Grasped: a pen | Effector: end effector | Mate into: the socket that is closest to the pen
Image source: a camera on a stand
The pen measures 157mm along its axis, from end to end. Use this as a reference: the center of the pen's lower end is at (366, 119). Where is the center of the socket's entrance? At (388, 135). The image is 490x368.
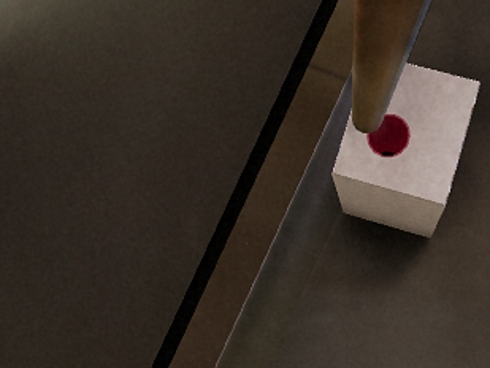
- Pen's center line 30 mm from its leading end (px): (382, 41)
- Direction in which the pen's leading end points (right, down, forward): [0.08, 0.18, 0.98]
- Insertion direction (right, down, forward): [0.14, 0.18, 0.97]
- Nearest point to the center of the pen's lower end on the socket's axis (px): (389, 94)
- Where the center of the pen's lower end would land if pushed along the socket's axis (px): (369, 156)
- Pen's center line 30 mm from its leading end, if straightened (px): (361, 43)

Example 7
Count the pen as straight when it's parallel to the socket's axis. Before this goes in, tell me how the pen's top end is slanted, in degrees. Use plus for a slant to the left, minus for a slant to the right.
-3.7°

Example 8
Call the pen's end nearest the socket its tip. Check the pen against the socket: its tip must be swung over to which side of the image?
Right

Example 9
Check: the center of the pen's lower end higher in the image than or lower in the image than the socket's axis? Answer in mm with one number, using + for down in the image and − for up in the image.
3

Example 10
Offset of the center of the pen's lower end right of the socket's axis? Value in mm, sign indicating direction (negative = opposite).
-3

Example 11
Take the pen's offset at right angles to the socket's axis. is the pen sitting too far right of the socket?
no
